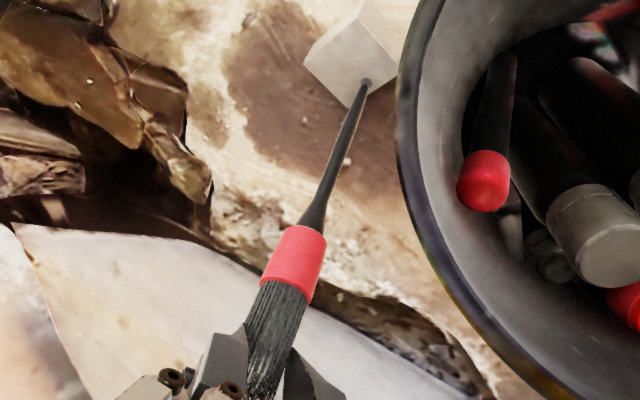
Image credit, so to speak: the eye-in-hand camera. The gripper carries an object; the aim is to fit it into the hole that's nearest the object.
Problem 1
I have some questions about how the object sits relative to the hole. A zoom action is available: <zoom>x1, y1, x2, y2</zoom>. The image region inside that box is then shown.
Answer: <zoom>310, 20, 410, 120</zoom>
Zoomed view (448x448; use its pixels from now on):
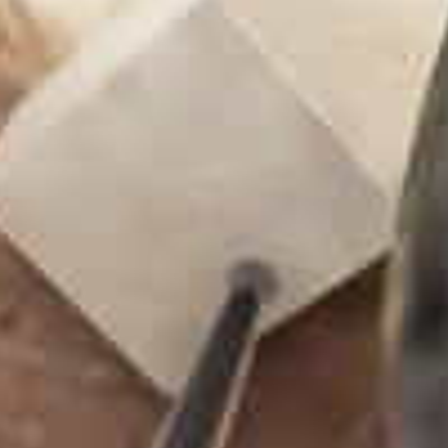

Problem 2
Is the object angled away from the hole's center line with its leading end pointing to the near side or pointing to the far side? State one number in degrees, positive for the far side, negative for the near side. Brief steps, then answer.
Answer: If it were straight, the object would be seen about 37° from end-on
It's seen about 35° from end-on
Its tail end leans 37 - 35 = 2° to the near side, so its leading end points to the far side
=> 2
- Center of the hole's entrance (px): x=251, y=283
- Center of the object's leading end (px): x=247, y=294
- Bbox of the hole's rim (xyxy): [224, 259, 279, 307]
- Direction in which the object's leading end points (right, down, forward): [0.28, -0.72, 0.63]

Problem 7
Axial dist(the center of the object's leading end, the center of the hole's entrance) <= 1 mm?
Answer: Yes
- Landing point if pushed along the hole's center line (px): x=248, y=293
